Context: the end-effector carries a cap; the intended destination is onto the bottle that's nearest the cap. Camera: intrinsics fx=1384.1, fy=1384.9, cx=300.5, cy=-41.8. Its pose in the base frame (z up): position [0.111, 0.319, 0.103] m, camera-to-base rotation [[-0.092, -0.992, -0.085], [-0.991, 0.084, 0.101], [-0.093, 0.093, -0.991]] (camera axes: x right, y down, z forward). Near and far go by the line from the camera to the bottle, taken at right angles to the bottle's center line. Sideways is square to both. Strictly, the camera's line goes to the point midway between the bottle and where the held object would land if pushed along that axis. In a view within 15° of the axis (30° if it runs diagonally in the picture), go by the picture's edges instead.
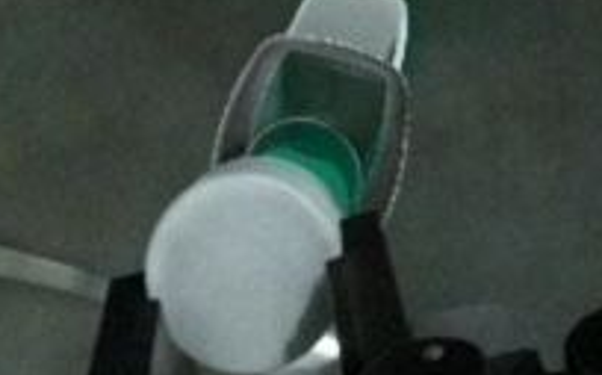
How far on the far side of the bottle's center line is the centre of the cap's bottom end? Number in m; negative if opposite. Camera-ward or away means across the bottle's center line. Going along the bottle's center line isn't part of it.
-0.007
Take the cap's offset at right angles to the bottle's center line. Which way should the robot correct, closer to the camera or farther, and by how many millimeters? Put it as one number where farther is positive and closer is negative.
+7 mm
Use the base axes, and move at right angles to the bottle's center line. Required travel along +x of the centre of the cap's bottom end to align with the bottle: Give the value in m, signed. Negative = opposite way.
-0.007
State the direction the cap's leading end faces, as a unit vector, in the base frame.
[-0.13, 0.03, -0.99]
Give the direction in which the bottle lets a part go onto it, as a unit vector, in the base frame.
[0.00, 0.00, -1.00]
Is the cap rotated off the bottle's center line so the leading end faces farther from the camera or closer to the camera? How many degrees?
farther, 7.4°
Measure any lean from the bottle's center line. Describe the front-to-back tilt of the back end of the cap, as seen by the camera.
Leaning toward the camera
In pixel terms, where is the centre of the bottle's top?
[292, 202]
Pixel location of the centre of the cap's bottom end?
[259, 247]
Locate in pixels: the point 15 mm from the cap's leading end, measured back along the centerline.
[246, 269]
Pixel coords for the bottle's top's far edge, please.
[270, 258]
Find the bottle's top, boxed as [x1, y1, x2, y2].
[231, 140, 354, 262]
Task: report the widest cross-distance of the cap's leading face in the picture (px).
186 px
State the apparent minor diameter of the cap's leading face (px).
181 px
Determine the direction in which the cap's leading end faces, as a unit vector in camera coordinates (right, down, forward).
[0.08, 0.04, 1.00]
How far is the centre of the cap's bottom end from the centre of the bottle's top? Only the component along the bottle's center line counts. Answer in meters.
0.048 m
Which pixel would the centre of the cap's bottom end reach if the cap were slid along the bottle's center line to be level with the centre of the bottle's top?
[296, 158]
